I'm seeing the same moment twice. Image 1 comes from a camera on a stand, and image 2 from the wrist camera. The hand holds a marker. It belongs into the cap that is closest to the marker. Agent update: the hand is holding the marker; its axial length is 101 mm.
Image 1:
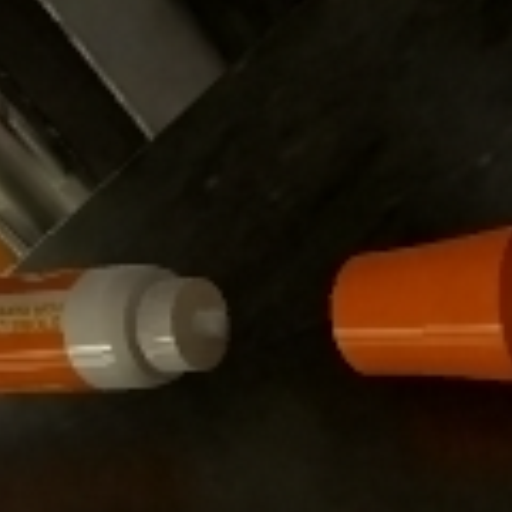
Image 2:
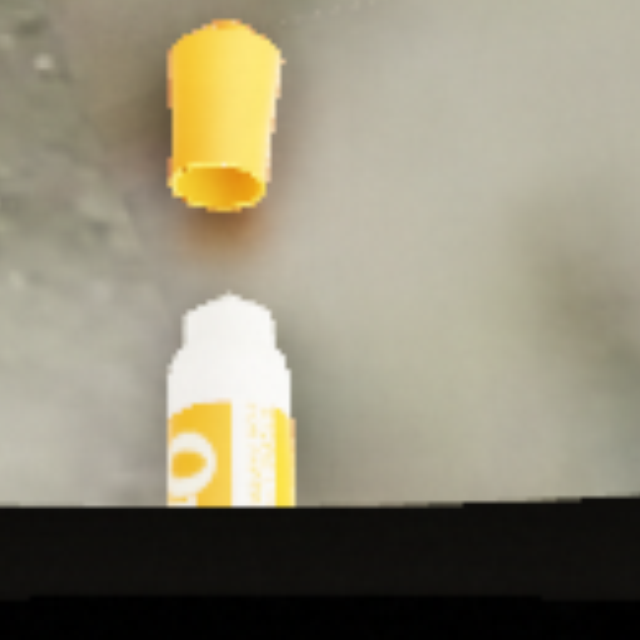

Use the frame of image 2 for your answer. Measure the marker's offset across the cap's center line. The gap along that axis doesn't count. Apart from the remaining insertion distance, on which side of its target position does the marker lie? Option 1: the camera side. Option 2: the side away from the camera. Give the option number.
1
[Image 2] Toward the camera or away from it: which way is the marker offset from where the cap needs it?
Toward
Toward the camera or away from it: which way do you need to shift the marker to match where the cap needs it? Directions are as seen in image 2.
Away
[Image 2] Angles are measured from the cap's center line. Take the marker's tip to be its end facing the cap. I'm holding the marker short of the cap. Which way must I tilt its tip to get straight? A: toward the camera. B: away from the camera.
A
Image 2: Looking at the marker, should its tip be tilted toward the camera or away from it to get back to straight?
toward
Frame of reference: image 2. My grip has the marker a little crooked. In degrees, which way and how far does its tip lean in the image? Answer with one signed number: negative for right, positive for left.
4°
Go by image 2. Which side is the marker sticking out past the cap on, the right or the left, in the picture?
right
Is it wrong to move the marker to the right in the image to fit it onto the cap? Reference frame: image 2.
Yes
